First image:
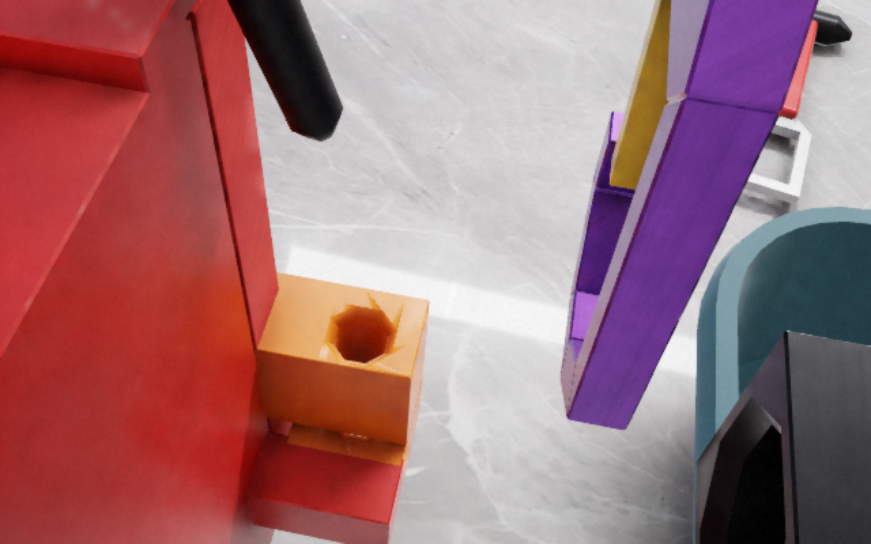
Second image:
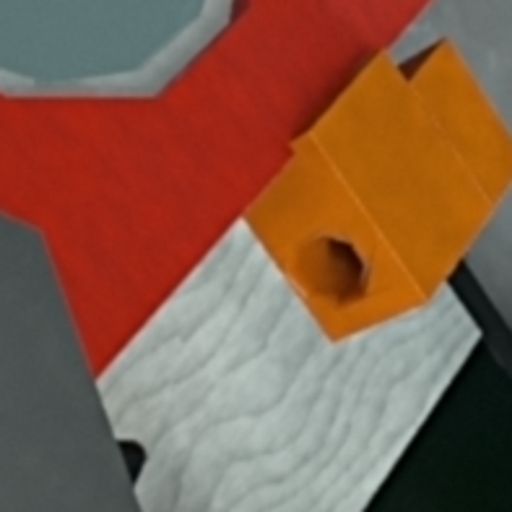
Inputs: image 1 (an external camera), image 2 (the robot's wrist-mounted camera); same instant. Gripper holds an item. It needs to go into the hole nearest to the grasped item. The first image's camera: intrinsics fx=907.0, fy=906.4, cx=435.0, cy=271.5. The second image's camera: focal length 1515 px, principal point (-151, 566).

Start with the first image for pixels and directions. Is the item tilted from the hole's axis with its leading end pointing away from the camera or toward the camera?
Away
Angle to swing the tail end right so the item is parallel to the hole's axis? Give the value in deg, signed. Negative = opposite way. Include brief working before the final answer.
Leading end at (323, 132)
10 mm back along its center line: (299, 78)
If it were straight, that would be at (319, 71)
The difference has a component of 20.5 px left
At about 8.55 px/mm, that's 20.5 / 8.55 = 2.4 mm
Its tail end leans asin(2.4 / 10) = 14° that way, so its leading end points right
Answer: 14
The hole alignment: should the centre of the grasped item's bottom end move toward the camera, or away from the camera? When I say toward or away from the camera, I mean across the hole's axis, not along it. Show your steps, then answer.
The first image: leading end at (323, 132), hole at (360, 335)
The second image: leading end at (138, 451), hole at (327, 271)
Let g be the gap along the axis, d the offset away from the first image's camera, and s the offset to the right in the first image
s ≈ -4.3 mm
In the first image it looks 25.9 mm out along the axis: 0.54 g + 0.84 d + 0.02 s = 25.9
In the second image it looks 29.0 mm out along the axis: 0.64 g - 0.76 d + 0.08 s = 29.0
Solving: g = 46.8 mm, d = 0.8 mm
Answer: Toward
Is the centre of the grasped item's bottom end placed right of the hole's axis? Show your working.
Leading end at (323, 132), hole at (360, 335)
Gap along the axis ≈ 46.9 mm
Pushed straight in, it lands at (335, 331)
Its miss has a component of 25.4 px left
Scale that way ≈ 5.97 px/mm
Offset = 25.4 / 5.97 = 4.3 mm
Answer: No
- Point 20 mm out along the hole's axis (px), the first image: (359, 264)
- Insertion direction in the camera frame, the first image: [-0.06, 0.59, 0.80]
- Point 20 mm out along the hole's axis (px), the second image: (261, 353)
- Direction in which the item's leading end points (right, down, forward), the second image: [0.77, -0.48, 0.42]
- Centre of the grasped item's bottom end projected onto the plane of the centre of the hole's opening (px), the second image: (308, 245)
